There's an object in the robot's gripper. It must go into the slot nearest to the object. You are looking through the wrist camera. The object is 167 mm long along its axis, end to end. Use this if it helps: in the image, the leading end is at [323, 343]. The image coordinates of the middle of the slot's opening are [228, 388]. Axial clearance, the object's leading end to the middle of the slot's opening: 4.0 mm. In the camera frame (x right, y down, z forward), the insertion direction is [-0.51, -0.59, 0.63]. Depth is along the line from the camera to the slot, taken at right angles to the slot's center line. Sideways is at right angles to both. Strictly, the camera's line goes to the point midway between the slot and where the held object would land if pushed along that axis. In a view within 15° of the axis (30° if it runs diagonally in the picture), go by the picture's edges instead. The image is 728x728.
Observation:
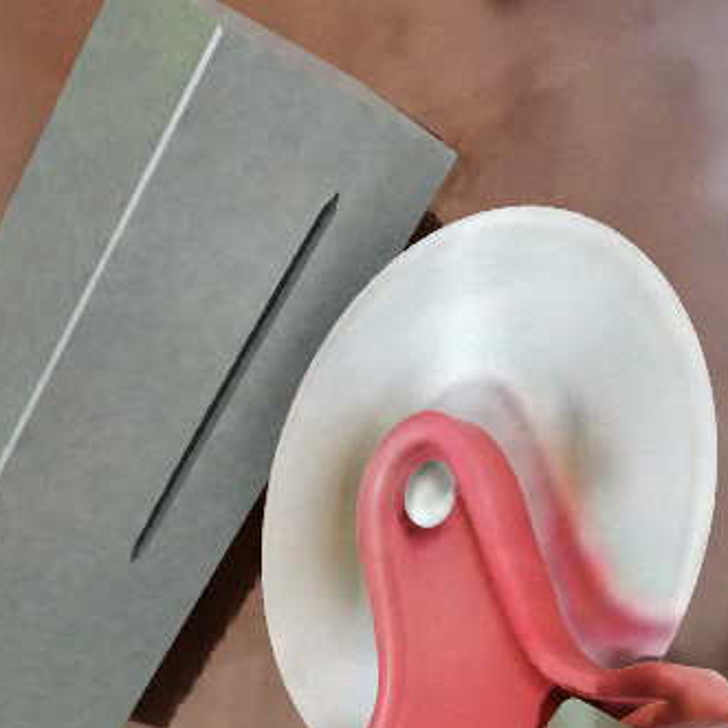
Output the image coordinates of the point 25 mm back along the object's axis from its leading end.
[410, 449]

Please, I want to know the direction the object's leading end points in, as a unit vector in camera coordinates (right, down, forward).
[-0.47, -0.61, 0.64]

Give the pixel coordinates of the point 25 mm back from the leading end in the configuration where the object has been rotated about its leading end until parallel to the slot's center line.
[419, 444]

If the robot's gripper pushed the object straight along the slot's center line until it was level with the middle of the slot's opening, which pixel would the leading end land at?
[309, 329]

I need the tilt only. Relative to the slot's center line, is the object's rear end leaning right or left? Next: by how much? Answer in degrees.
3° left

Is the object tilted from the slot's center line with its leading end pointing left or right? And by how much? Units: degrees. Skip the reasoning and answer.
3° right

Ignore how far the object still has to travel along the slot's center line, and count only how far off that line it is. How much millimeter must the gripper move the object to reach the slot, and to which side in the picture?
13.5 mm to the left

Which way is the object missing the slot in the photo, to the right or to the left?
It's missing it to the right.
